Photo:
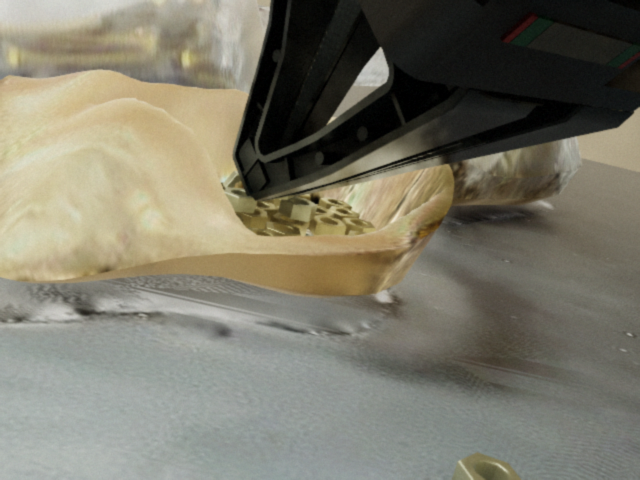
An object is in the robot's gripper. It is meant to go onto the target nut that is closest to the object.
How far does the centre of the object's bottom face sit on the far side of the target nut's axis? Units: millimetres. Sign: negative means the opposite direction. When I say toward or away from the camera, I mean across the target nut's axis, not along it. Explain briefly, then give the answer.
Leading end at (275, 195), target nut at (283, 227)
Gap along the axis ≈ 4.7 mm
Pushed straight on, it lands at (271, 213)
Its miss has a component of 10.4 px further from the camera
Scale that way ≈ 1.16 px/mm
Offset = 10.4 / 1.16 = 9.0 mm
=> 9.0
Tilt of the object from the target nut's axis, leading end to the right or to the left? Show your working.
Leading end at (275, 195)
10 mm back along its center line: (282, 154)
If it were straight, that would be at (284, 154)
The difference has a component of 2.5 px to the left
At about 4.28 px/mm, that's 2.5 / 4.28 = 0.6 mm
Its top leans asin(0.6 / 10) = 3° that way, so its leading end points to the right
=> Right
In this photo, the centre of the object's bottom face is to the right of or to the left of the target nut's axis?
Left
